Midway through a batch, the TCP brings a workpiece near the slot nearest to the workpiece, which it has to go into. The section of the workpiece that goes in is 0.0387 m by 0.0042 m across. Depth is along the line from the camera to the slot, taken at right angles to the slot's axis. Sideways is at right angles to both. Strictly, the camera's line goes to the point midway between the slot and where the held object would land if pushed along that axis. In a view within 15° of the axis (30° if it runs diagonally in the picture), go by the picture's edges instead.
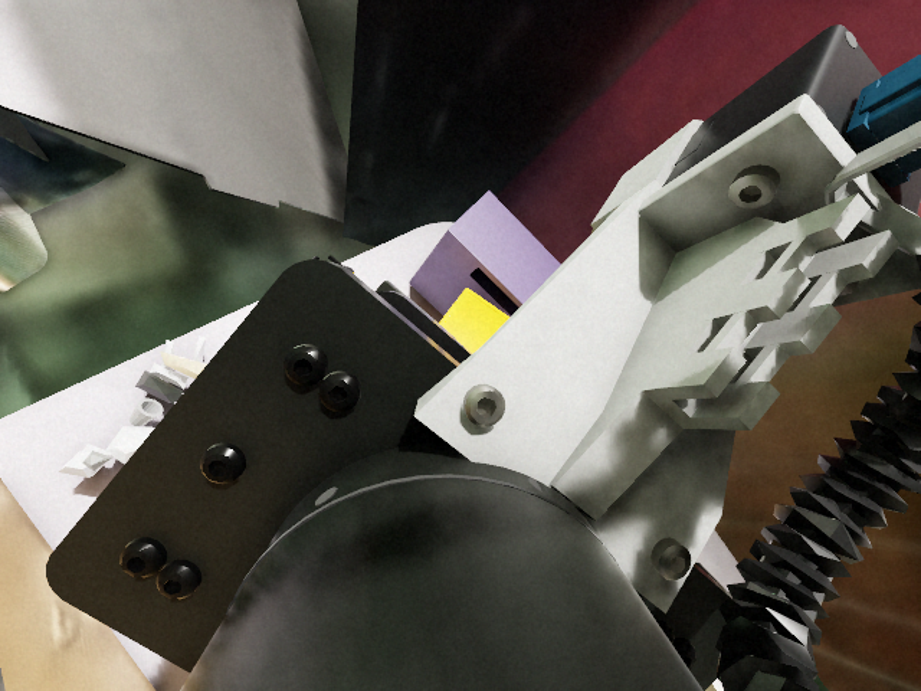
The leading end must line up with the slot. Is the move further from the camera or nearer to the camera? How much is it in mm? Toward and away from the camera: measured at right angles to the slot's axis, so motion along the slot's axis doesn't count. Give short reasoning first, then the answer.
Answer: Leading end at (496, 309), slot at (503, 300)
Gap along the axis ≈ 7.2 mm
Pushed straight in, it lands at (503, 301)
Its miss has a component of 0.4 px further from the camera
Scale that way ≈ 1.25 px/mm
Offset = 0.4 / 1.25 = 0.3 mm
Final answer: 0.3 mm nearer

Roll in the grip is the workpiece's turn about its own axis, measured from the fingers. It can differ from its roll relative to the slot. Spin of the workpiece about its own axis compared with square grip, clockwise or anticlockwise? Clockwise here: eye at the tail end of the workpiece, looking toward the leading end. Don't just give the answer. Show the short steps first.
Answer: Across its leading end, its midline runs from (465, 288) to (528, 331)
Square in the fingers, that would run from (468, 284) to (524, 334)
So it's rolled about 12° anticlockwise
Final answer: Anticlockwise

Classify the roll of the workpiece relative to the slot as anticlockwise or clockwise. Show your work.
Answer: Across its leading end, its midline runs from (465, 288) to (528, 331)
Matched to the slot, that would run from (468, 284) to (524, 334)
So it's rolled about 12° anticlockwise
Final answer: Anticlockwise

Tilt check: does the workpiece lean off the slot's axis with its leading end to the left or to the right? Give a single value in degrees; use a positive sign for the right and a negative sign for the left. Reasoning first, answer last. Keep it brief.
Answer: Leading end at (496, 309)
20 mm back along its center line: (478, 337)
If it were straight, that would be at (476, 335)
The difference has a component of 2.0 px to the right
At about 2.07 px/mm, that's 2.0 / 2.07 = 1.0 mm
Its tail end leans asin(1.0 / 20) = 3° that way, so its leading end points to the left
Final answer: -3

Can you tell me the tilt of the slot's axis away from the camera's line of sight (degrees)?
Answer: 50
